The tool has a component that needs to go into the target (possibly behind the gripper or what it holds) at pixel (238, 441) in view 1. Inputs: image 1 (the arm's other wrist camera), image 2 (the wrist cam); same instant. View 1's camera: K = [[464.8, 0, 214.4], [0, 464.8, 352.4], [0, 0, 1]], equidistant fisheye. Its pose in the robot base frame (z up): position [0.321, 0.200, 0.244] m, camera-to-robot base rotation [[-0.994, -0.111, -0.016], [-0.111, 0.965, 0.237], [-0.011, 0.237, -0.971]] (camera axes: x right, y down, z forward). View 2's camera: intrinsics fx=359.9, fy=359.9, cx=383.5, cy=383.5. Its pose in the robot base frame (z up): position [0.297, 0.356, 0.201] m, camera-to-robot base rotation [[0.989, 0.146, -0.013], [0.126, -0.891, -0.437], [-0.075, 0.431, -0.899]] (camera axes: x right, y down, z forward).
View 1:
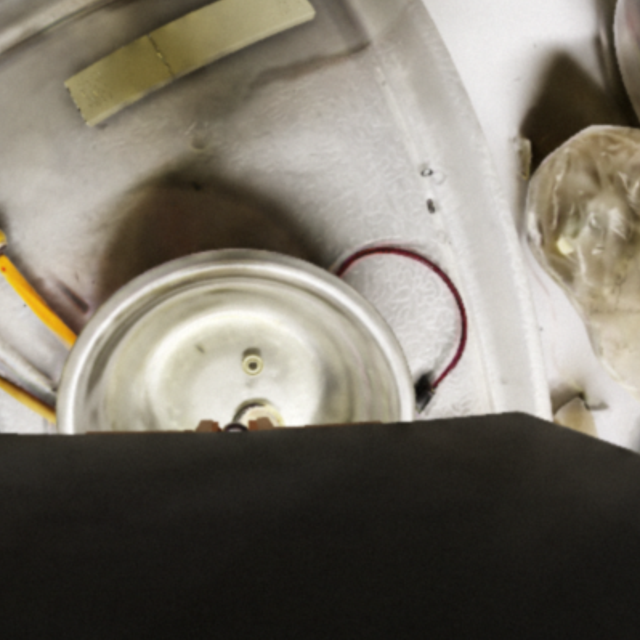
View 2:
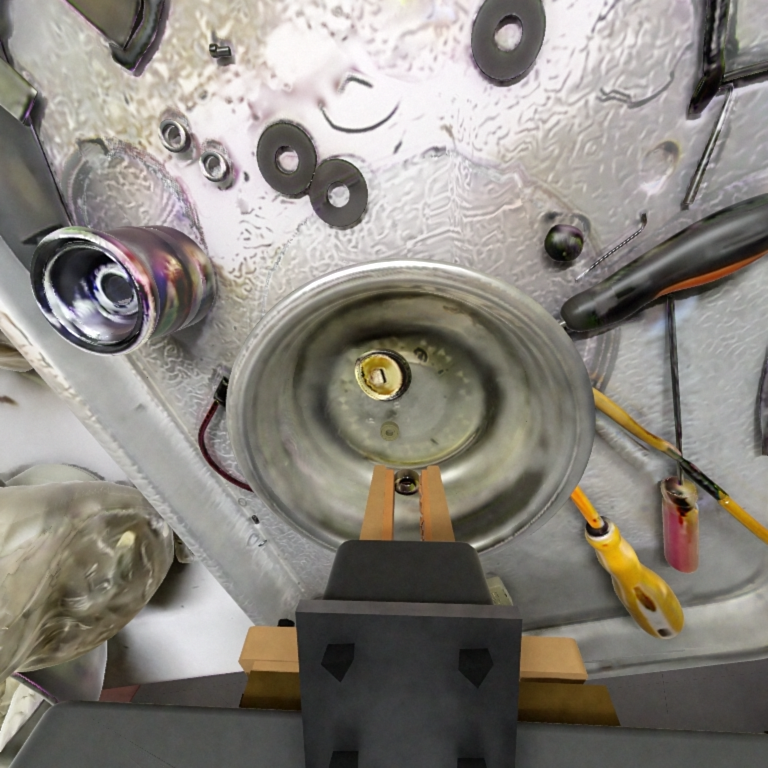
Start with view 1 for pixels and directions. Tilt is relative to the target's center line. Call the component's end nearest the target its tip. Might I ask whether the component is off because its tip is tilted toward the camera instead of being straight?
No
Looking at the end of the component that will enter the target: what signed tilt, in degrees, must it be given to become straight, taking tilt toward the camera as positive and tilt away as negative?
8°
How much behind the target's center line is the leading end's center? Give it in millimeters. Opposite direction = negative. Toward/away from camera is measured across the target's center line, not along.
-6.9
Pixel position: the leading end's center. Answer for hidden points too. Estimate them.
(235, 434)
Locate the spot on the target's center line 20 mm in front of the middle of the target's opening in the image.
(240, 465)
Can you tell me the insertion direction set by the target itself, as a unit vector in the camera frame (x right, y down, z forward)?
[0.01, -0.24, 0.97]
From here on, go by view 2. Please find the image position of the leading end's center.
(406, 478)
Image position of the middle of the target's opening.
(403, 448)
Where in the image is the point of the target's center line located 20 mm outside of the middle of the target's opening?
(402, 482)
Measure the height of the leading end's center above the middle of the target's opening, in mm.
9.4
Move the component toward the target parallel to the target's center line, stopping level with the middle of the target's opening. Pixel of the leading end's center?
(407, 462)
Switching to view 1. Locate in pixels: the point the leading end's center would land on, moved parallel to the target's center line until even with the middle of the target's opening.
(234, 424)
